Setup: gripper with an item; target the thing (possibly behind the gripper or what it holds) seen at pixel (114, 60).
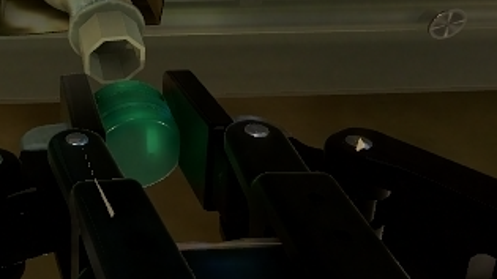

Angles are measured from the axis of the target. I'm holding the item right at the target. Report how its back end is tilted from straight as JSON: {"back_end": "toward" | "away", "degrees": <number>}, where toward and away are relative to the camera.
{"back_end": "toward", "degrees": 7}

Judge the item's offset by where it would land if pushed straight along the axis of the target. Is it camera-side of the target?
No.

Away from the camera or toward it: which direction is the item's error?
Away from the camera.

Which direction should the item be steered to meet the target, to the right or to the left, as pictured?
It should be steered to the right.

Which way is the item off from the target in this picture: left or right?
left
